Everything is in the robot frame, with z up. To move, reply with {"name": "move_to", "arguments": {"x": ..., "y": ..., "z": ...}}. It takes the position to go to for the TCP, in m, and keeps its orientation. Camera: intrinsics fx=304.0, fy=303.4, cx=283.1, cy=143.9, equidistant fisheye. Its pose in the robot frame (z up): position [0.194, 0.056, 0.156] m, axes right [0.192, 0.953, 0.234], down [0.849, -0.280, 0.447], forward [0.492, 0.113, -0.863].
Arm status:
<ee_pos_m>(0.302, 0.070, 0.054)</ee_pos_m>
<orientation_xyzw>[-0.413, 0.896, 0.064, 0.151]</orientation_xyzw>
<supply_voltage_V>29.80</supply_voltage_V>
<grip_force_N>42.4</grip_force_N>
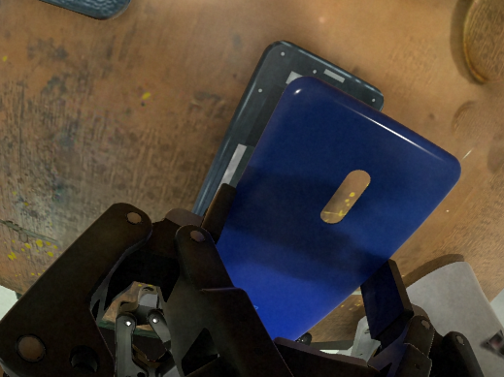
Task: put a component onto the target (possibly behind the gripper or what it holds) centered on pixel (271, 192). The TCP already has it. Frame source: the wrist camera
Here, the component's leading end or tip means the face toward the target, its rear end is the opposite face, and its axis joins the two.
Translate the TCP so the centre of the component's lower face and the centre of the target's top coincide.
{"name": "move_to", "arguments": {"x": 0.299, "y": 0.072, "z": 0.000}}

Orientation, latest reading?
[-0.413, 0.896, 0.064, 0.151]

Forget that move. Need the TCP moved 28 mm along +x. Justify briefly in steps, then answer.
Now at (0.302, 0.070, 0.054)
Move by (0.028, 0.000, 0.000)
x: 0.302 + 0.028 = 0.330
y: 0.070 + 0.000 = 0.070
z: 0.054 + 0.000 = 0.054
Answer: {"name": "move_to", "arguments": {"x": 0.330, "y": 0.070, "z": 0.054}}
